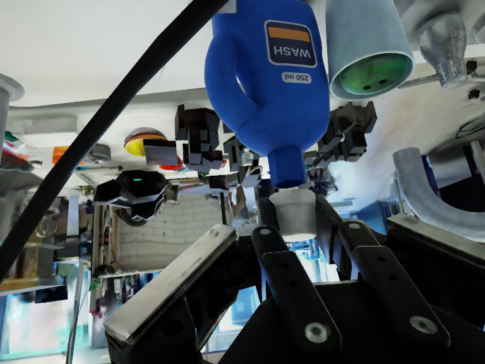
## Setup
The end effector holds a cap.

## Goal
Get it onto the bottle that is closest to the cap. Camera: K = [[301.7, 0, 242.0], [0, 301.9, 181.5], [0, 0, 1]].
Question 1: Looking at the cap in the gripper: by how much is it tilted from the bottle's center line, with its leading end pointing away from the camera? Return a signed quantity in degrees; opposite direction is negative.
+6
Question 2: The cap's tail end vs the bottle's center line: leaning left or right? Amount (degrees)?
2° left
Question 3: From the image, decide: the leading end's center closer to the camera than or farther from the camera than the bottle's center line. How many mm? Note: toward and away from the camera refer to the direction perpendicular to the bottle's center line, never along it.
Hard to tell from this view: somewhere between 5.0 mm closer and 5.0 mm farther. A closer look or another angle would help.
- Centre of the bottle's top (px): x=289, y=184
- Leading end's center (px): x=291, y=196
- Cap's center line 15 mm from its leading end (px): x=294, y=223
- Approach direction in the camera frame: [-0.10, -0.96, 0.28]
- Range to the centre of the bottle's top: 17.1 cm
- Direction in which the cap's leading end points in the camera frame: [-0.05, -0.93, 0.37]
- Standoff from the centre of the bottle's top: 7.3 mm
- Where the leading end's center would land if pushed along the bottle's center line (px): x=289, y=184
